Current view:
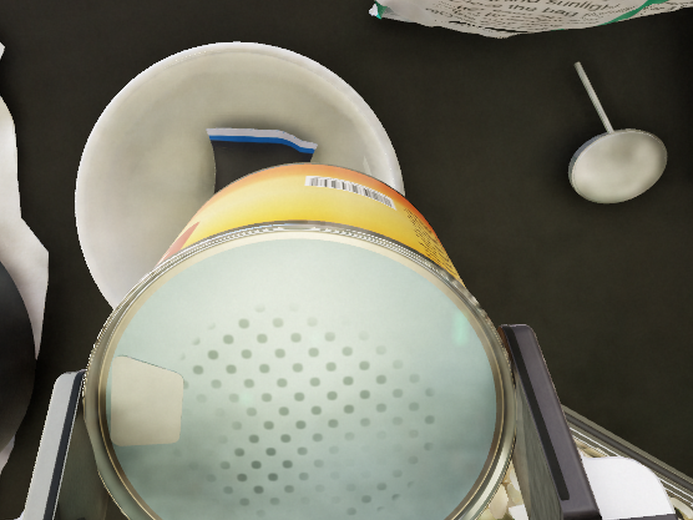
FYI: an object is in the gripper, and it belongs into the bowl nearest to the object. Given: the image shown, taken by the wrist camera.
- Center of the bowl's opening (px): (239, 214)
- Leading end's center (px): (309, 302)
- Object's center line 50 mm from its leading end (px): (302, 403)
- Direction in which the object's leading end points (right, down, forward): [0.00, -0.32, 0.95]
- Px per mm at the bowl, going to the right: 2.9
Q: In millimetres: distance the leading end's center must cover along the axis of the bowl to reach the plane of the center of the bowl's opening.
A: Can't tell exactly when looking along the axis: roughly 20 to 41 mm. A look from the side would help.
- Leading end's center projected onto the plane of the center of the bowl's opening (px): (312, 276)
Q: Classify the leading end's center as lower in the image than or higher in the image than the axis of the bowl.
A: Lower
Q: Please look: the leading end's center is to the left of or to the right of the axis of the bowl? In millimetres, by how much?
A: Right, 25.4 mm
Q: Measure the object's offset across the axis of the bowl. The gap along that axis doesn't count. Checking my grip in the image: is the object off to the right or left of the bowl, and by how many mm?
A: Right, 25.4 mm
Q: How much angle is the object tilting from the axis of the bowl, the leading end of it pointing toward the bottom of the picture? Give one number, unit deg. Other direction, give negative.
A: -9.9
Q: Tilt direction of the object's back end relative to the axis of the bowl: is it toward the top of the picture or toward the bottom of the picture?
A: Down
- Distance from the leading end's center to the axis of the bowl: 33.8 mm
